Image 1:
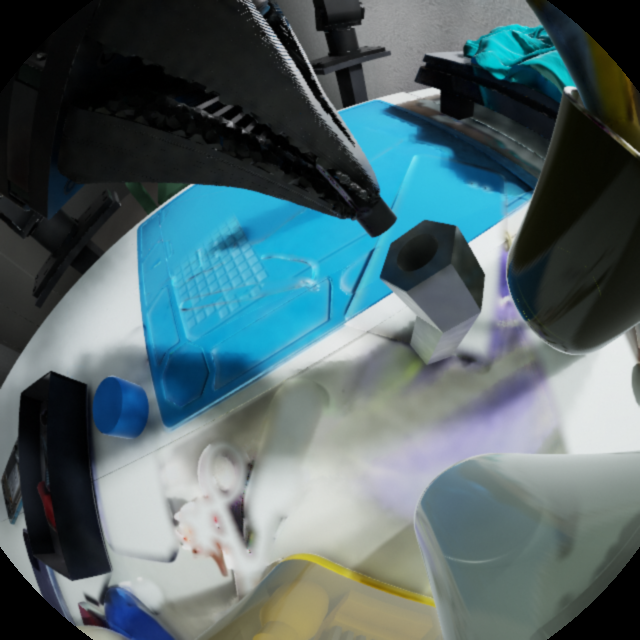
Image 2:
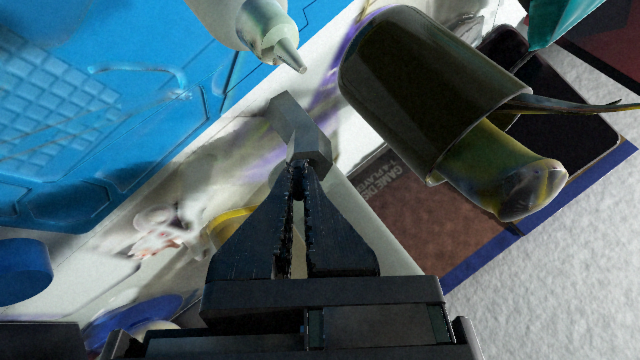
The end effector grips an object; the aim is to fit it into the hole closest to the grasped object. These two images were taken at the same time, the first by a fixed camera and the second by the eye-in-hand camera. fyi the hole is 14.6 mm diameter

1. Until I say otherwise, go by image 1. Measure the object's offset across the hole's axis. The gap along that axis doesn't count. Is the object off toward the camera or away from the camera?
away from the camera
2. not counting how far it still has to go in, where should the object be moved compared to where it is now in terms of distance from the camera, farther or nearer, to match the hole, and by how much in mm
nearer, 9.3 mm
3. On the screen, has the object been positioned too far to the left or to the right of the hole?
It has been positioned too far to the left.
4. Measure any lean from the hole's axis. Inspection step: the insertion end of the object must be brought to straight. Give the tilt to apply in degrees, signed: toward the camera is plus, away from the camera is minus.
-9.8°
